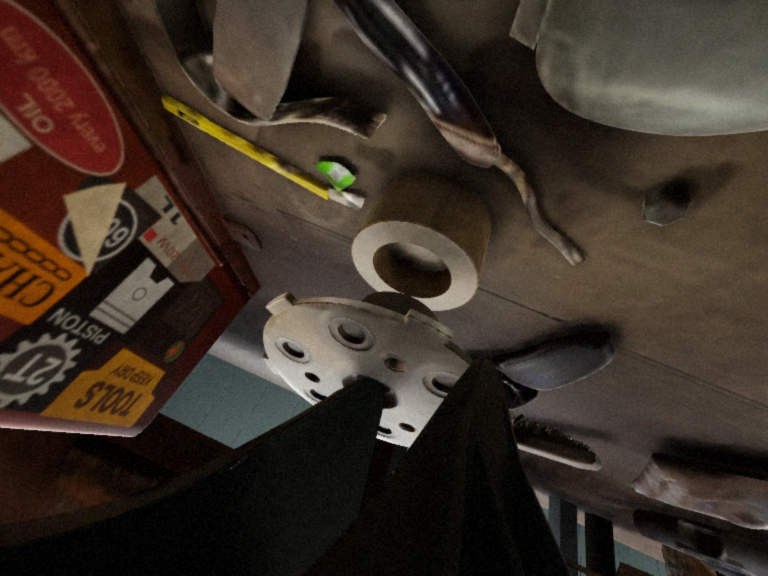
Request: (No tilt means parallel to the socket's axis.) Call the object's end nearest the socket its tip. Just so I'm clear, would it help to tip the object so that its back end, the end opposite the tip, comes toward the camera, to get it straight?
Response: No
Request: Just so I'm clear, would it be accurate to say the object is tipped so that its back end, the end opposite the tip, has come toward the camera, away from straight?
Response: Yes
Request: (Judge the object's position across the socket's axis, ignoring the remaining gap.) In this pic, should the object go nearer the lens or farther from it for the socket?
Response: Farther
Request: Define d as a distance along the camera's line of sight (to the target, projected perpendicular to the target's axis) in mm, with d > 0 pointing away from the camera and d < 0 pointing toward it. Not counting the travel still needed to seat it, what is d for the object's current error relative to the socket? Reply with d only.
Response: -3.1
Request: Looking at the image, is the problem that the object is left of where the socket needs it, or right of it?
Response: It's right of it.
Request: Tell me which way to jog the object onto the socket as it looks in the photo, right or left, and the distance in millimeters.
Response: Left, 4.1 millimeters
